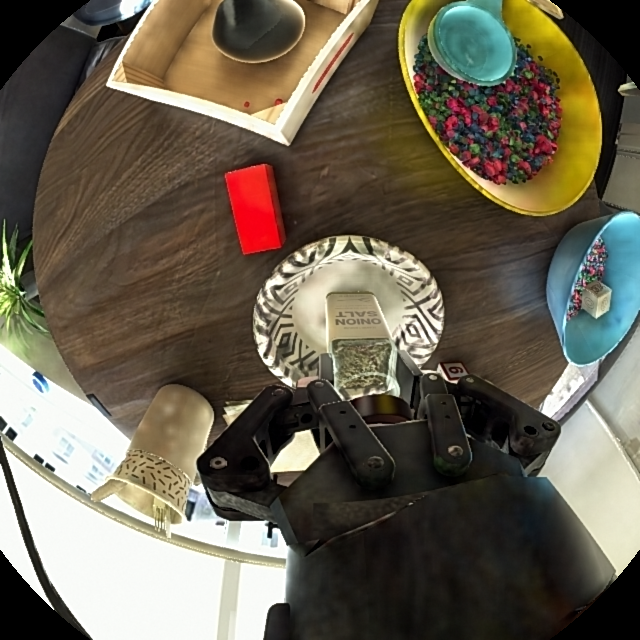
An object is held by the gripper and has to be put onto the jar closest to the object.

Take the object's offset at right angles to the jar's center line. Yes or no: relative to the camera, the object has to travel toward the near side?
Yes
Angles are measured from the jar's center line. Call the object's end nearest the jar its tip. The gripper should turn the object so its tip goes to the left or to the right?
So the tip goes to the left.
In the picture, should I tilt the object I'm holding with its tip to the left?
Yes
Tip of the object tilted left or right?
Right
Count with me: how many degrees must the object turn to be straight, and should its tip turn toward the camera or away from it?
4 degrees, away from the camera.
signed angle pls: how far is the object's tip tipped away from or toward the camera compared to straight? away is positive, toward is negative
-4°
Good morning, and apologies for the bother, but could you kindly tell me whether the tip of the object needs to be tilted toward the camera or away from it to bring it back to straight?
Away
